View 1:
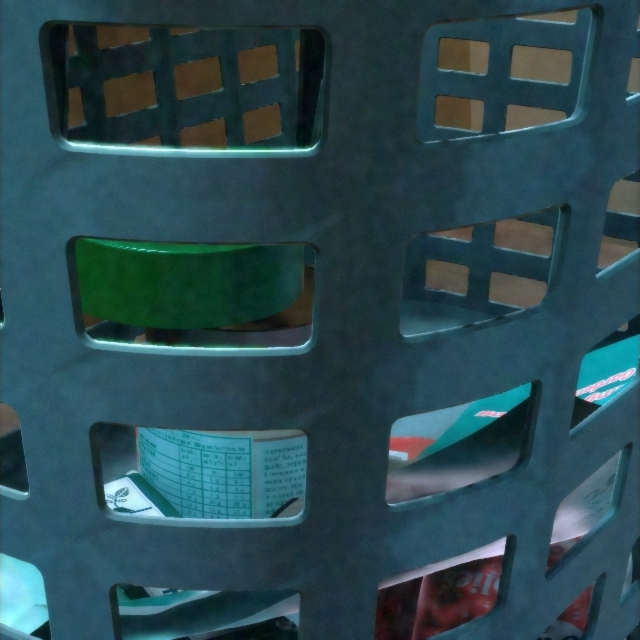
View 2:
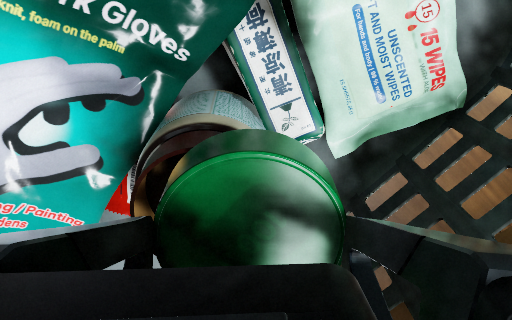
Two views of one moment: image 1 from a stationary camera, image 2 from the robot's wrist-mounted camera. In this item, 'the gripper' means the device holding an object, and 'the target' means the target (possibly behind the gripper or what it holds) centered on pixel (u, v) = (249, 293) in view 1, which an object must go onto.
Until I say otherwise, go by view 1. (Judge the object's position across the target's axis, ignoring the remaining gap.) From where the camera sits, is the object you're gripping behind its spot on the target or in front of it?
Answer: In front
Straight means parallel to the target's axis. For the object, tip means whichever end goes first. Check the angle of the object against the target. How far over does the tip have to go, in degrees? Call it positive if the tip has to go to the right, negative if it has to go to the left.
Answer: +2°
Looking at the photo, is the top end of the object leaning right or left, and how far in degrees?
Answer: Right, 2°
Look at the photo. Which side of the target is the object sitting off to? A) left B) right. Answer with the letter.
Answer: A
